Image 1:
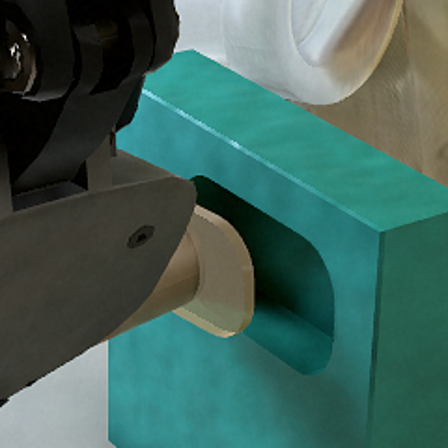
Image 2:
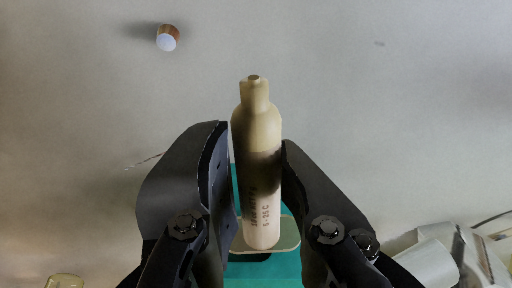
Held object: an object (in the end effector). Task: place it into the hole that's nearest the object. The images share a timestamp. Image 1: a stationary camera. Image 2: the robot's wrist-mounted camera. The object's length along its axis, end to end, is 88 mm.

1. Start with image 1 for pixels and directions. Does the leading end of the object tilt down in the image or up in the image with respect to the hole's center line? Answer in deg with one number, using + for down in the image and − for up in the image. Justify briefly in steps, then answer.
Leading end at (172, 248)
10 mm back along its center line: (124, 268)
If it were straight, that would be at (120, 263)
The difference has a component of 6.8 px down in the image
At about 6.28 px/mm, that's 6.8 / 6.28 = 1.1 mm
Its tail end leans asin(1.1 / 10) = 6° that way, so its leading end points up in the image
=> -6

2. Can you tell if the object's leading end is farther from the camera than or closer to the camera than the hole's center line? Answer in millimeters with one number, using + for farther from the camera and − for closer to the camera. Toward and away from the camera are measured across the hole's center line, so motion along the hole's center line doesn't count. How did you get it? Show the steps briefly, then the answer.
Image 1: leading end at (172, 248), hole at (252, 273)
Image 2: leading end at (261, 234), hole at (232, 240)
Let g be the gap along the axis, d the offset away from image 1's camera, and s the offset downward in image 1
s ≈ -7.5 mm
In image 1 it looks 11.2 mm out along the axis: 0.85 g + 0.53 d + 0.01 s = 11.2
In image 2 it looks 14.5 mm across the axis (right is positive): 0.83 d - 0.55 s = 14.5
Solving: g = 5.5 mm, d = 12.5 mm
=> 12.5

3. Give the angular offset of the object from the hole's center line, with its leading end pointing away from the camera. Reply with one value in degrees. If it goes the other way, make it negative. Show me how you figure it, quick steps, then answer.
Leading end at (172, 248)
10 mm back along its center line: (124, 268)
If it were straight, that would be at (120, 263)
The difference has a component of 2.3 px closer to the camera
At about 3.02 px/mm, that's 2.3 / 3.02 = 0.8 mm
Its tail end leans asin(0.8 / 10) = 5° that way, so its leading end points farther from the camera
=> 5
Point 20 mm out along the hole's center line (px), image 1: (146, 305)
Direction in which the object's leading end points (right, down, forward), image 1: [0.73, -0.34, 0.59]
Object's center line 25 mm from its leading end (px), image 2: (260, 202)
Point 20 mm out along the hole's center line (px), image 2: (233, 217)
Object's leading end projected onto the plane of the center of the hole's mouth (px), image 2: (260, 240)
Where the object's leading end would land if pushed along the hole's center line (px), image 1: (200, 240)
